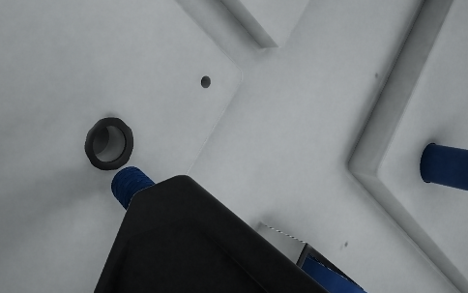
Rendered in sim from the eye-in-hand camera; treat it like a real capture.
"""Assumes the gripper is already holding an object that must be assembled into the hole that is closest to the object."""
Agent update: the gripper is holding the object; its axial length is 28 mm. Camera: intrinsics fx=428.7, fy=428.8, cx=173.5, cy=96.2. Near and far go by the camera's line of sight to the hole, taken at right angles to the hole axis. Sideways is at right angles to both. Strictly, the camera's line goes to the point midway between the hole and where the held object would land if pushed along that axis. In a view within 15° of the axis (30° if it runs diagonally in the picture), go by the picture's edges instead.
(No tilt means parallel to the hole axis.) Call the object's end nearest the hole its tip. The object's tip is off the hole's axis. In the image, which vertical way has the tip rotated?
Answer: Up
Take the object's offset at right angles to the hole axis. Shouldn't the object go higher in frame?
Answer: Yes
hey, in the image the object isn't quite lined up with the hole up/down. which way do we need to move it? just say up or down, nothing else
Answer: up
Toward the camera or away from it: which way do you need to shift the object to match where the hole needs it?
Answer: Toward
